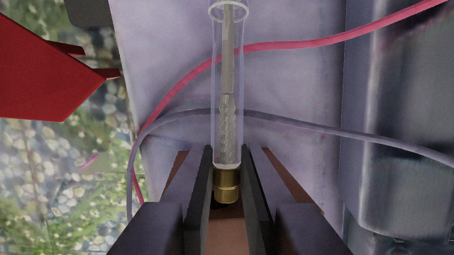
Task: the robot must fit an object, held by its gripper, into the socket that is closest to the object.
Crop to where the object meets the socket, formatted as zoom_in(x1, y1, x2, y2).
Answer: zoom_in(120, 65, 310, 255)
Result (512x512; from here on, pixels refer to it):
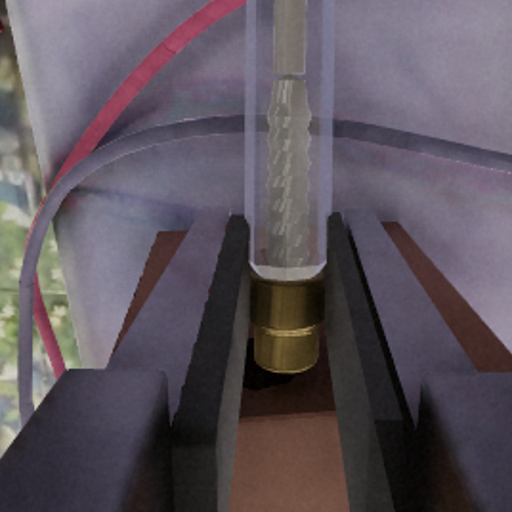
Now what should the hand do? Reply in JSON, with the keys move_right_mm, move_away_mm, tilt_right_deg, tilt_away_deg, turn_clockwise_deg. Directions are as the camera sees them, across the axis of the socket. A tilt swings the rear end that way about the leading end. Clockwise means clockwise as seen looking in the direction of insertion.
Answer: {"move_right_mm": -3.9, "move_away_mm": 4.8, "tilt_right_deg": -1, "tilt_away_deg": -10, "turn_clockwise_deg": 0}
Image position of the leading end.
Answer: (285, 363)
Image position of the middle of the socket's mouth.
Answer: (259, 361)
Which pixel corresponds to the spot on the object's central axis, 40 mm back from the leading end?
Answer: (289, 82)
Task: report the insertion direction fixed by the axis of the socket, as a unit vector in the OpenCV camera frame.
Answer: [0.00, 0.97, 0.25]
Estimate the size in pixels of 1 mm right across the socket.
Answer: 6.5
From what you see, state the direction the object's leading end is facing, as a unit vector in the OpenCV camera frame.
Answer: [-0.01, 1.00, 0.07]
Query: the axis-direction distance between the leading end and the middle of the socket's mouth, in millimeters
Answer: 2.8 mm
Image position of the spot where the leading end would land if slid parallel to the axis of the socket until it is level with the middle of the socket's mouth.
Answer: (286, 380)
